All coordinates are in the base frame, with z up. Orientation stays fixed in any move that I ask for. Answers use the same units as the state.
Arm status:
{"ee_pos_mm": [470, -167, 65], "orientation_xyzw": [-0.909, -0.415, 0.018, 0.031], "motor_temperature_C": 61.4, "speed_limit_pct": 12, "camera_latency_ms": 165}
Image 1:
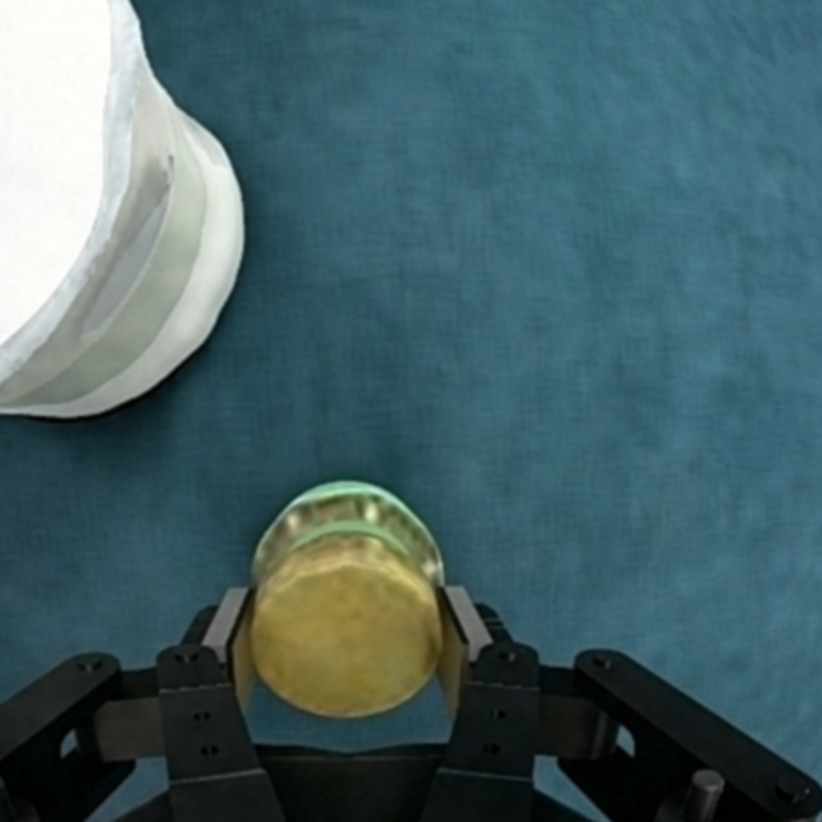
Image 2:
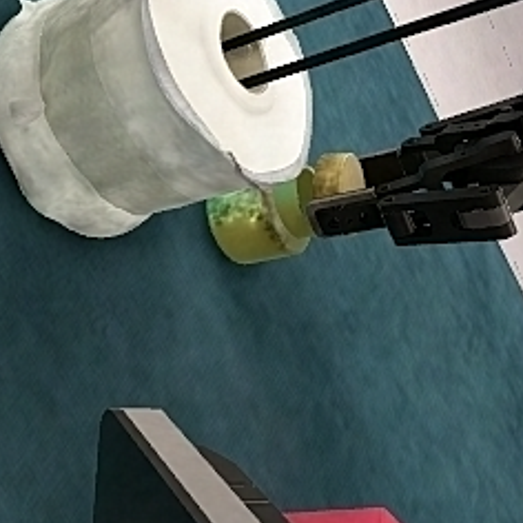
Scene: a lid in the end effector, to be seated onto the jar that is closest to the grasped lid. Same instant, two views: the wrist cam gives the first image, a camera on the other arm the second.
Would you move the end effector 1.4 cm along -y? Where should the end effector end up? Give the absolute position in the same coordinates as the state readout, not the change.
[470, -181, 65]

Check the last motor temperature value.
61.4 C
